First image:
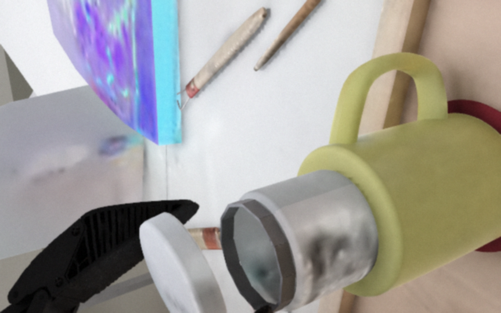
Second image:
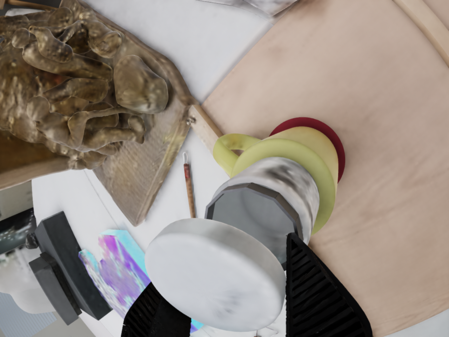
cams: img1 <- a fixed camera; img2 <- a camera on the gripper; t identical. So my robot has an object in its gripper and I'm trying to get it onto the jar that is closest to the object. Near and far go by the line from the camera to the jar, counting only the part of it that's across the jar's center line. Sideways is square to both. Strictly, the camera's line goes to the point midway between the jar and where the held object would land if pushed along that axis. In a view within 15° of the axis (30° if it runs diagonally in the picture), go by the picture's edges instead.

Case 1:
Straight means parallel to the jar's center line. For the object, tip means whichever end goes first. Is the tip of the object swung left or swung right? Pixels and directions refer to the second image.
It's swung left.

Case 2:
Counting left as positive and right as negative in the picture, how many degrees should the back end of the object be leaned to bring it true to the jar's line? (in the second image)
9.3°

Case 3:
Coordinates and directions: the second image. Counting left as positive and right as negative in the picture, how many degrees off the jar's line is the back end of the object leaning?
-9.3°

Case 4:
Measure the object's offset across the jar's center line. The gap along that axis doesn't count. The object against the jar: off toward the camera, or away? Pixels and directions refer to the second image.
away

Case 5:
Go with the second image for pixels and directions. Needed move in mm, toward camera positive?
5.4 mm

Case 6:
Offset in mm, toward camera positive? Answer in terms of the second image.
-5.4 mm
